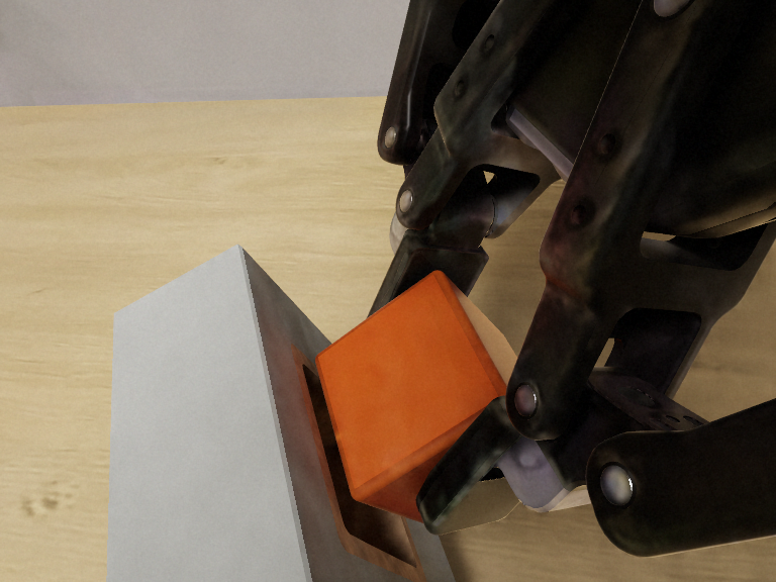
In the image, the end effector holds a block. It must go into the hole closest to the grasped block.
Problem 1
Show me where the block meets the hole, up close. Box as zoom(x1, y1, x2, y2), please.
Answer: zoom(140, 132, 590, 582)
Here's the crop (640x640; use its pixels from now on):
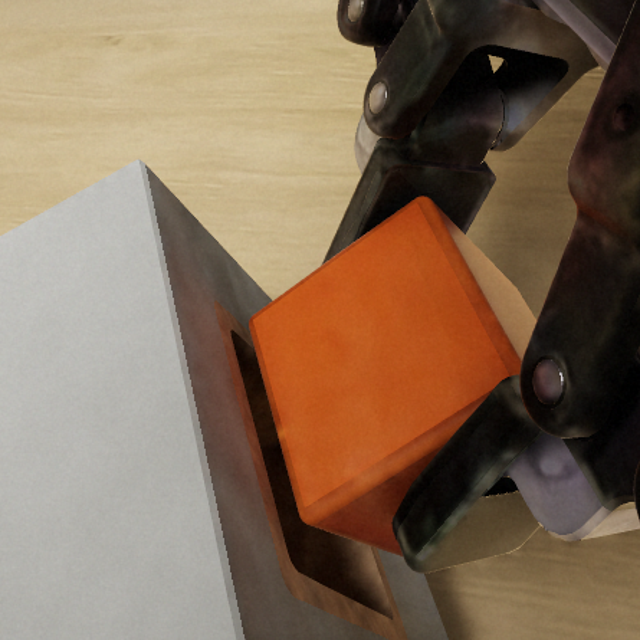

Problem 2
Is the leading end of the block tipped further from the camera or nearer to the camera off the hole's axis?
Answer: Further

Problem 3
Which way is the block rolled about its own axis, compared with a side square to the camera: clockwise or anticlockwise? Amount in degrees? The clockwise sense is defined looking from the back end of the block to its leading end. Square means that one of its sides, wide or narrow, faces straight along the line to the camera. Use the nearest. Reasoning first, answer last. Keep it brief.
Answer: Across its leading end, its midline runs from (306, 356) to (368, 551)
Square to the camera, that would run from (278, 349) to (394, 546)
So it's rolled about 30° clockwise
=> Clockwise, 30 deg

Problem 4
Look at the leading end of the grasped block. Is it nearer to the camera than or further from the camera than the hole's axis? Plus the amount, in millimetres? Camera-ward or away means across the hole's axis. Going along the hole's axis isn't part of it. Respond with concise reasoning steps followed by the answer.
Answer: Leading end at (334, 444), hole at (313, 476)
Gap along the axis ≈ 5.6 mm
Pushed straight in, it lands at (307, 459)
Its miss has a component of 1.3 px further from the camera
Scale that way ≈ 1.54 px/mm
Offset = 1.3 / 1.54 = 0.8 mm
=> Further, 0.8 mm

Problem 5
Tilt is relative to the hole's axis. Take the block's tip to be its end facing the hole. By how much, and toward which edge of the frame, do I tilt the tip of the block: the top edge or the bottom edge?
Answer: 5° toward the top edge

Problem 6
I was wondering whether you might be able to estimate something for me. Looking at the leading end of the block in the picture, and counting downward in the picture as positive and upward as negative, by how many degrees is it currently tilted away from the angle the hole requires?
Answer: +5°

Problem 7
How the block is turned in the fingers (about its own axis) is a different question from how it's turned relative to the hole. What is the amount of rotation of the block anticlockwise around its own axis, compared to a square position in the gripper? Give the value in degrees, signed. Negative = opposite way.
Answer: +1
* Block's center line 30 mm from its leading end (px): (476, 354)
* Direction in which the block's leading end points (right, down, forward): [-0.79, 0.57, 0.23]
